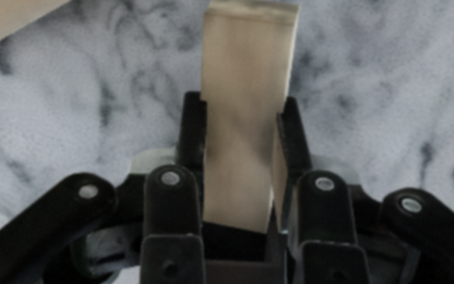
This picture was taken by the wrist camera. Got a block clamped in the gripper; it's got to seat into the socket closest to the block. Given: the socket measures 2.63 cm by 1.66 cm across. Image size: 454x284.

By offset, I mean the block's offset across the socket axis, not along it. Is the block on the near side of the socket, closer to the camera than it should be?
No
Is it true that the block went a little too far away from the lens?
Yes
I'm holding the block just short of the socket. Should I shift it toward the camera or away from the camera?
I should shift it toward the camera.
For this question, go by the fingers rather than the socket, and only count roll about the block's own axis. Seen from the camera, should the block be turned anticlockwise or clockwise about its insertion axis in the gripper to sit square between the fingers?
Anticlockwise
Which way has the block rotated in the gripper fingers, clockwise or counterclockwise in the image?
Clockwise
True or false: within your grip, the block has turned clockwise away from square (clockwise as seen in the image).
True
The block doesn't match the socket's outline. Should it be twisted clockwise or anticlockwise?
anticlockwise
